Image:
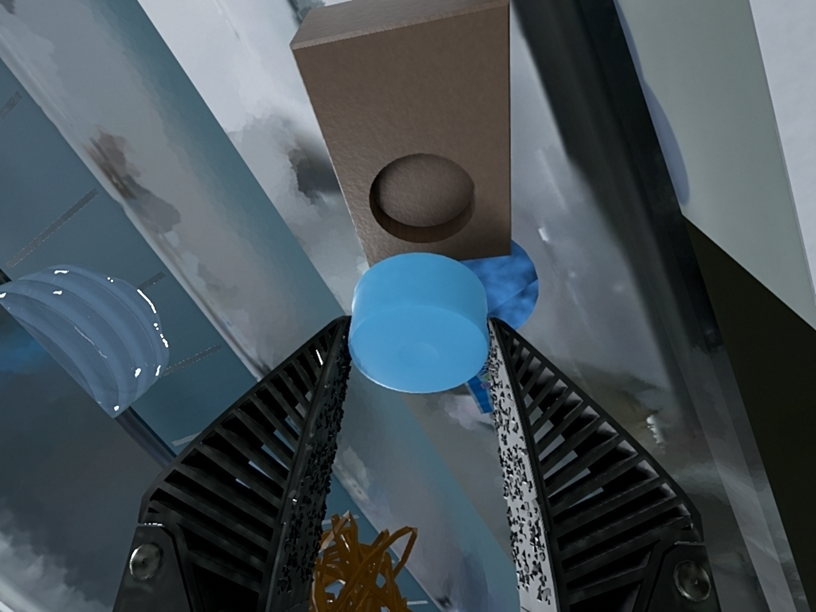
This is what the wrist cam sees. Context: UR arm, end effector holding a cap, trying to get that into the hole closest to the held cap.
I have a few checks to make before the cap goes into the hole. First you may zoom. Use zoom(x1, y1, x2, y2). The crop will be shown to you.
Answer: zoom(200, 0, 620, 420)
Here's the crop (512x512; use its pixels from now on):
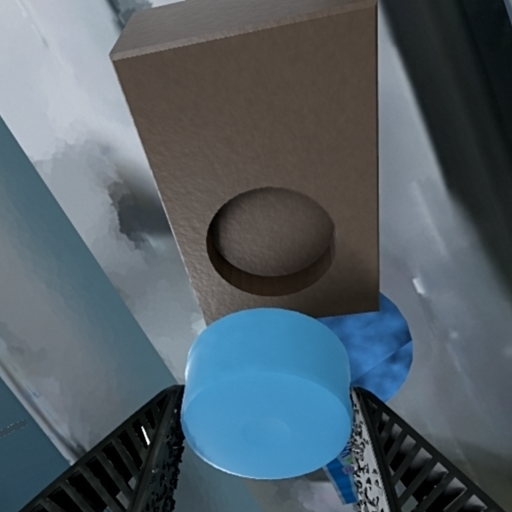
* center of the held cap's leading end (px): (267, 372)
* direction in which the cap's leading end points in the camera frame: [0.04, -0.70, 0.71]
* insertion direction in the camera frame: [0.03, -0.76, 0.65]
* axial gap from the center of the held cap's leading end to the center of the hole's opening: 5.10 cm
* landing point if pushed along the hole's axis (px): (270, 229)
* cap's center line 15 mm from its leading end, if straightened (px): (266, 433)
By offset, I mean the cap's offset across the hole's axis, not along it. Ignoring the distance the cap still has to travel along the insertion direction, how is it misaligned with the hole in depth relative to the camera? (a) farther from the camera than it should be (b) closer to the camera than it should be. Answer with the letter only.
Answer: b
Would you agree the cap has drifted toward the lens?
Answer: Yes
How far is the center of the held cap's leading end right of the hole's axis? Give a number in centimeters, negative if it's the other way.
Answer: -0.03
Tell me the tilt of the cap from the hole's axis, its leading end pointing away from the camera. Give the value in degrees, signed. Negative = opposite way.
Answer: +5
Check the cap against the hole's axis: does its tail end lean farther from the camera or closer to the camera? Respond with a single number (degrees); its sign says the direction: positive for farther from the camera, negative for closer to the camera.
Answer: -5
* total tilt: 5 deg
